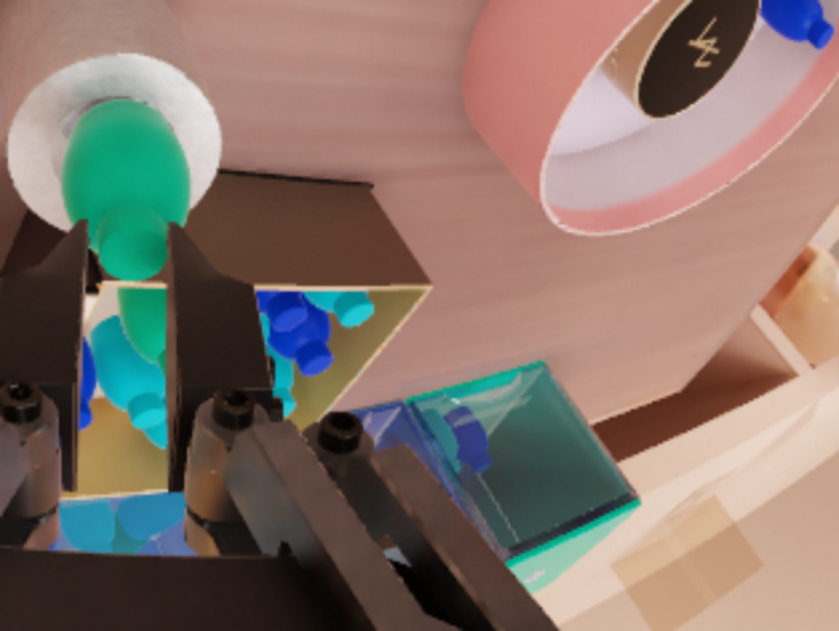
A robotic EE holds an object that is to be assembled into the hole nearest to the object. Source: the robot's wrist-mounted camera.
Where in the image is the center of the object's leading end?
(121, 142)
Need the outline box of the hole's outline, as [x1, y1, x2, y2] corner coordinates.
[49, 96, 178, 206]
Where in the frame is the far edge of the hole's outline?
(121, 205)
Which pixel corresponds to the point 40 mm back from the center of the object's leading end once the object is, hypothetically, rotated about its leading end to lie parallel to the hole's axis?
(137, 251)
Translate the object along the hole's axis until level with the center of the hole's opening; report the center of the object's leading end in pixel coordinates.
(121, 141)
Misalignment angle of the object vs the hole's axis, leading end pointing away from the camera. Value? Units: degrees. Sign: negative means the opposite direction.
-0.2
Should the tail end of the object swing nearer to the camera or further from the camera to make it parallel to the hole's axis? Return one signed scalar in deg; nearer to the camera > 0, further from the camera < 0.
0.2
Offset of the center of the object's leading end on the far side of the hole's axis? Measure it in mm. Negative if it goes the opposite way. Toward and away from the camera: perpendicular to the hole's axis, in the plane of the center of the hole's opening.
-3
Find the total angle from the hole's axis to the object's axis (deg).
1.0 degrees
